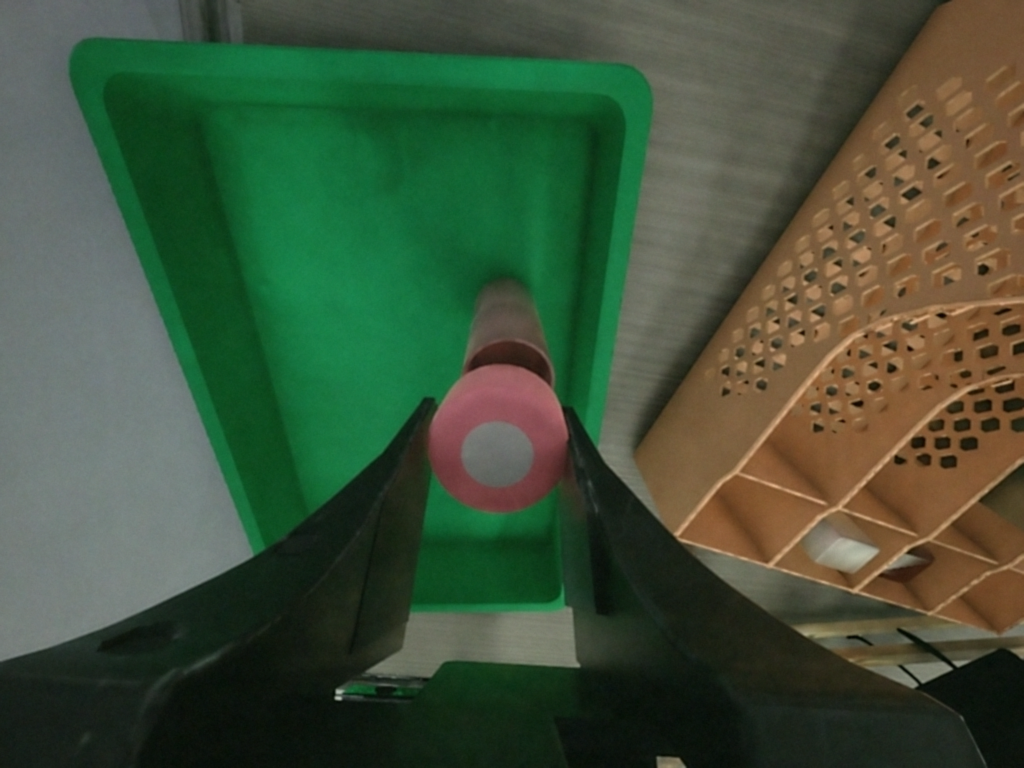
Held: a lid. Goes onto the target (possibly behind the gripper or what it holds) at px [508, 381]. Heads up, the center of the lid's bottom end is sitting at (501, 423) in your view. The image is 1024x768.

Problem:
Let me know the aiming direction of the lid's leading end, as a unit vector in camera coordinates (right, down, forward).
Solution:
[0.02, -0.28, 0.96]

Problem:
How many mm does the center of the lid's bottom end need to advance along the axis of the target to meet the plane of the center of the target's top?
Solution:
34.6 mm

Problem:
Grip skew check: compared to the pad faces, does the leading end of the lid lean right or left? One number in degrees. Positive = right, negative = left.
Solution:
0

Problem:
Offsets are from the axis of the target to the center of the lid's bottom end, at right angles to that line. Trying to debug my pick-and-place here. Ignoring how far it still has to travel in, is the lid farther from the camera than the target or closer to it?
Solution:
Closer

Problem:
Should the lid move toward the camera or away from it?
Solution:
away

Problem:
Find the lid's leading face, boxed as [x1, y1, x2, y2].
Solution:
[440, 364, 562, 478]

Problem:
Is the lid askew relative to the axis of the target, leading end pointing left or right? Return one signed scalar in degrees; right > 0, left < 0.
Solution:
3

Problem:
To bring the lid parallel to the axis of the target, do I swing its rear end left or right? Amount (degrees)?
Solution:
Right, 3°

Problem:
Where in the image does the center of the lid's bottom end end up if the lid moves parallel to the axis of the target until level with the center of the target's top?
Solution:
(501, 380)

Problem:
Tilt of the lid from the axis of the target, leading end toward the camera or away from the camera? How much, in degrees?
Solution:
Away, 11°

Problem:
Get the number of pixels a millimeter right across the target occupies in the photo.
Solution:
2.3

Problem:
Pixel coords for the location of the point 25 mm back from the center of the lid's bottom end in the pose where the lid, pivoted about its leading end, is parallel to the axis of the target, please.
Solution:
(501, 468)
